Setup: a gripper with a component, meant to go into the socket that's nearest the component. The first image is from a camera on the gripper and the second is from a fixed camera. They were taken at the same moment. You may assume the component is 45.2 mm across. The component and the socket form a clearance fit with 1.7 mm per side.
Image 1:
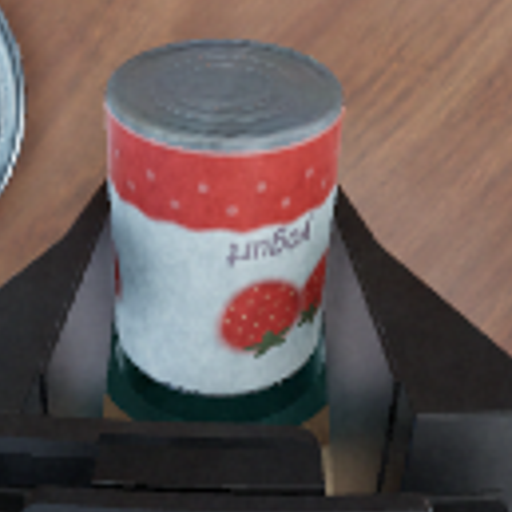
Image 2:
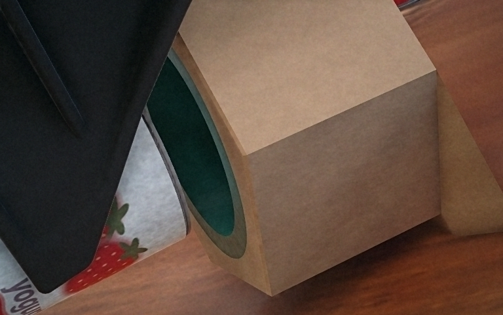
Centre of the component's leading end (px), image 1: (218, 326)
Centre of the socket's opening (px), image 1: (221, 345)
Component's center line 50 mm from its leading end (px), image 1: (223, 135)
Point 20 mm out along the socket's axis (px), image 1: (221, 283)
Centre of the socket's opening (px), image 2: (183, 138)
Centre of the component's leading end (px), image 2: (145, 145)
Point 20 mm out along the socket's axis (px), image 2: (104, 173)
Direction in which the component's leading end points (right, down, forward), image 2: [0.87, -0.43, 0.23]
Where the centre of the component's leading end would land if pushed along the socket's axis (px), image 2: (181, 128)
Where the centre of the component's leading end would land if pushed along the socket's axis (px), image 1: (217, 354)
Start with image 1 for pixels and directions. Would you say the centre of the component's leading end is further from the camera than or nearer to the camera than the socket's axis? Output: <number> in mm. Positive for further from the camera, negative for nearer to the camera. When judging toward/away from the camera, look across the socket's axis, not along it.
-3.0
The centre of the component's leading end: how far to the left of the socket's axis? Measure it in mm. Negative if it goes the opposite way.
0.7
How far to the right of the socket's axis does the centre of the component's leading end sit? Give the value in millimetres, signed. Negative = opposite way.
-0.7
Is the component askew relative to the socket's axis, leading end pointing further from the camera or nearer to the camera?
Nearer
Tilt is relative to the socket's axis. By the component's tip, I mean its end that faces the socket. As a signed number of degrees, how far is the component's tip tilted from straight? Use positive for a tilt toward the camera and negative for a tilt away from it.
+3°
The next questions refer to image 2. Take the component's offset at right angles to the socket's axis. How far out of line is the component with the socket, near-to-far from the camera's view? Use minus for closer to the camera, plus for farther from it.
-2.1 mm
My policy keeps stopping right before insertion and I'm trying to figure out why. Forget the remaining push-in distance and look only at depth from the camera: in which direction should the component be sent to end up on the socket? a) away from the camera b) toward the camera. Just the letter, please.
a
